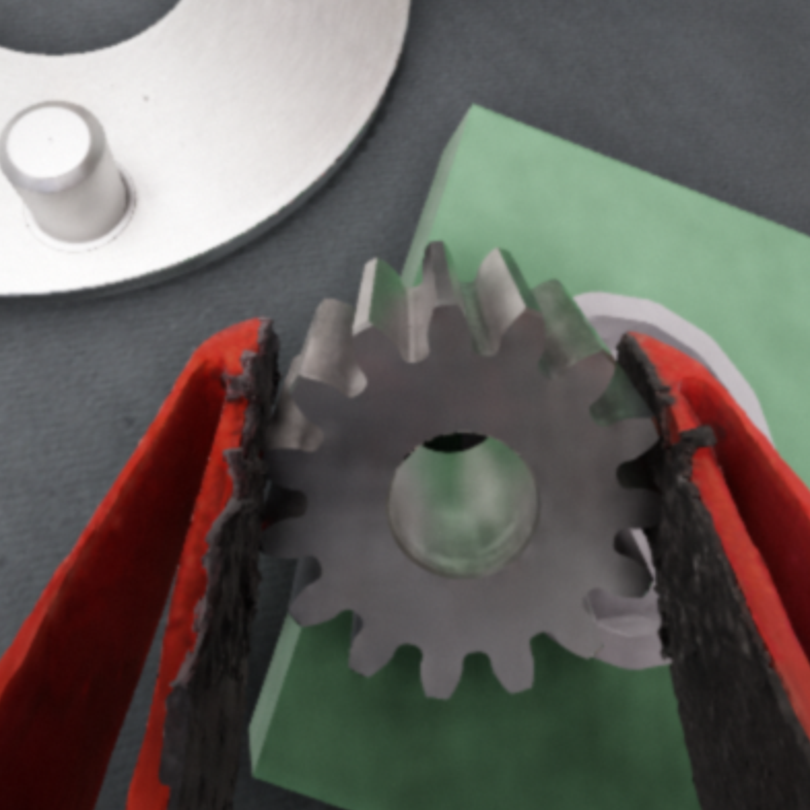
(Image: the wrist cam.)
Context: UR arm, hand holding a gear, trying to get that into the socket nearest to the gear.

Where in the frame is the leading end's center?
(449, 397)
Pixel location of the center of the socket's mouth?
(626, 463)
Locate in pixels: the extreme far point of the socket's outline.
(751, 436)
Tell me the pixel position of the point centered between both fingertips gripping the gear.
(454, 373)
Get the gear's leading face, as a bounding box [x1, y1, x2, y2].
[291, 240, 607, 547]
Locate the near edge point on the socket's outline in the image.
(488, 492)
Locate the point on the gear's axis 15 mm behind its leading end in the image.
(456, 454)
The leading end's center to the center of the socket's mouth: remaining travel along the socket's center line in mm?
11.9 mm
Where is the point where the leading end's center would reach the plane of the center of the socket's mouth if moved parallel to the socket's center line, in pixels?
(429, 405)
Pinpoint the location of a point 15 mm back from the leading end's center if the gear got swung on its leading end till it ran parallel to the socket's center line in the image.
(481, 383)
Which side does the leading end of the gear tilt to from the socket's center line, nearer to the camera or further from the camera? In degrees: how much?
Further, 17°
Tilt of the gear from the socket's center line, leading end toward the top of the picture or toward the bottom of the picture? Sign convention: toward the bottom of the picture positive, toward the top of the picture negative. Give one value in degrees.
-28
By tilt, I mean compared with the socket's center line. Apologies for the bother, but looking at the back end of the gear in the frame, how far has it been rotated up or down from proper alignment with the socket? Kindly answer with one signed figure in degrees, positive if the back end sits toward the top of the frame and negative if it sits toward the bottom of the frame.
-28°
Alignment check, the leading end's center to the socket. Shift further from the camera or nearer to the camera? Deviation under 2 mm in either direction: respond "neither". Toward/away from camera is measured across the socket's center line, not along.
Further
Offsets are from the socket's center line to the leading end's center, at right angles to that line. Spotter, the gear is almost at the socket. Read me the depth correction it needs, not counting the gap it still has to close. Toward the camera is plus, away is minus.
-28.3 mm
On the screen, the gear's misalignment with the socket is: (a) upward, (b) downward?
(a) upward
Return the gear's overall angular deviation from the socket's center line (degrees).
32°
